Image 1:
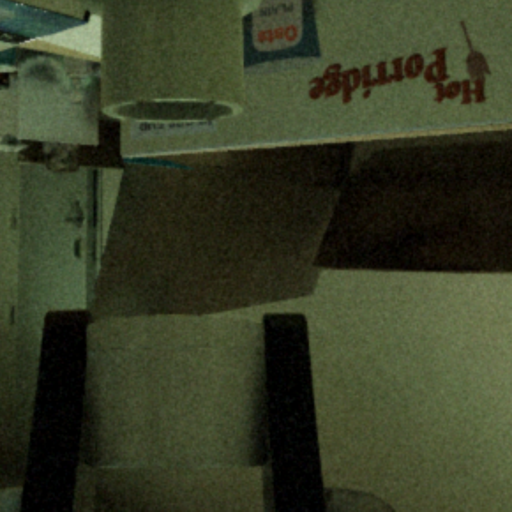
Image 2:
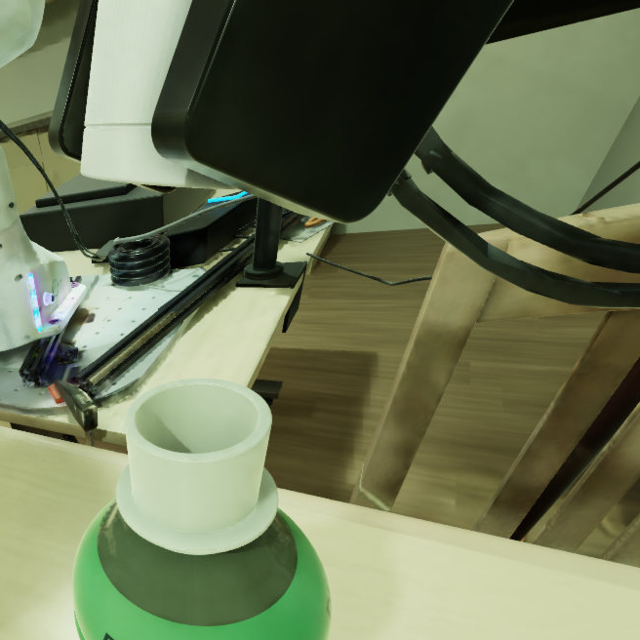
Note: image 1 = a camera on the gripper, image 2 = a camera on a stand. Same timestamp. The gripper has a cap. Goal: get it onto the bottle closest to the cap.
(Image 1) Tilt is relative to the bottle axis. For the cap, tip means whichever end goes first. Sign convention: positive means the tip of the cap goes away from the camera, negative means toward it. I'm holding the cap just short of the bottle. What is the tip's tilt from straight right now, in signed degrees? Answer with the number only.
16
